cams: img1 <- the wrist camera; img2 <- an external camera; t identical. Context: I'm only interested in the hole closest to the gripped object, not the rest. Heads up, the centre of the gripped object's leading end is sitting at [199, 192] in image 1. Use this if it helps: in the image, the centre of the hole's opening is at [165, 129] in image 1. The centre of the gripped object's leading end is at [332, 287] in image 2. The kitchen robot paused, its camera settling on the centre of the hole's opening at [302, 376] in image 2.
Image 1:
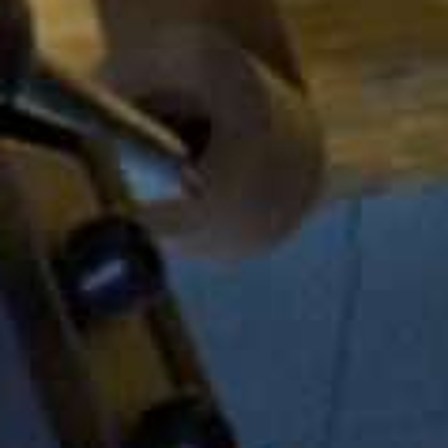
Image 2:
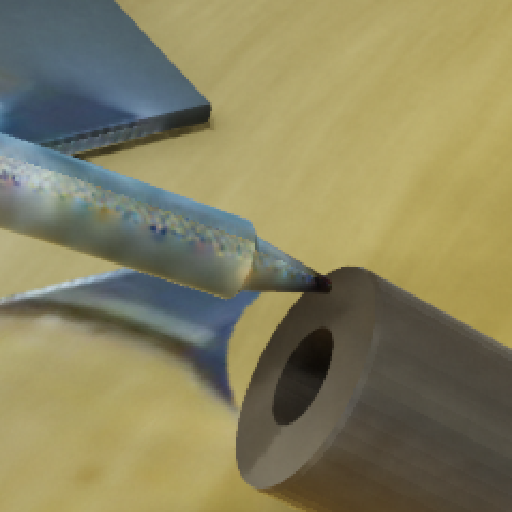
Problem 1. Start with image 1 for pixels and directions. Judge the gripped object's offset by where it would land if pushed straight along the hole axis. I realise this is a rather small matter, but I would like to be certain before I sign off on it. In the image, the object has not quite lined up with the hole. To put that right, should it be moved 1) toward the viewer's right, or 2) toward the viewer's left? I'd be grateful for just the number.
2
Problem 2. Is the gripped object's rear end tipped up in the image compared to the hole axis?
Yes
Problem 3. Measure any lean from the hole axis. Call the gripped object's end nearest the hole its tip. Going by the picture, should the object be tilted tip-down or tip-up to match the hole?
tip-up
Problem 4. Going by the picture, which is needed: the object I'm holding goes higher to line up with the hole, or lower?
higher
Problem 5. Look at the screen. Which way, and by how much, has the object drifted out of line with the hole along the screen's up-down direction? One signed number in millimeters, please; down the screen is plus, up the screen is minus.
+7.4 mm
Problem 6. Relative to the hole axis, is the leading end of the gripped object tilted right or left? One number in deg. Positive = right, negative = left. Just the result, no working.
9.0
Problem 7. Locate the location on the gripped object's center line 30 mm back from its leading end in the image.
[29, 97]
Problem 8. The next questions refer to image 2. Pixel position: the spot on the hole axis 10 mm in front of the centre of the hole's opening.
[205, 327]
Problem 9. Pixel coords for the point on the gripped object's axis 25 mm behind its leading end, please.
[50, 208]
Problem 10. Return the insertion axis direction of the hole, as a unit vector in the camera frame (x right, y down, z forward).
[0.78, 0.36, 0.51]
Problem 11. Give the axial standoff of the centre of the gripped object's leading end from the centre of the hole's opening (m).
0.0024 m
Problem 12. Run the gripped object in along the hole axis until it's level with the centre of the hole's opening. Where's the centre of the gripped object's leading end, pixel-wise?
[355, 300]
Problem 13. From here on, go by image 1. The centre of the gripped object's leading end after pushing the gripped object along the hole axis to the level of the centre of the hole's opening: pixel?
[207, 196]
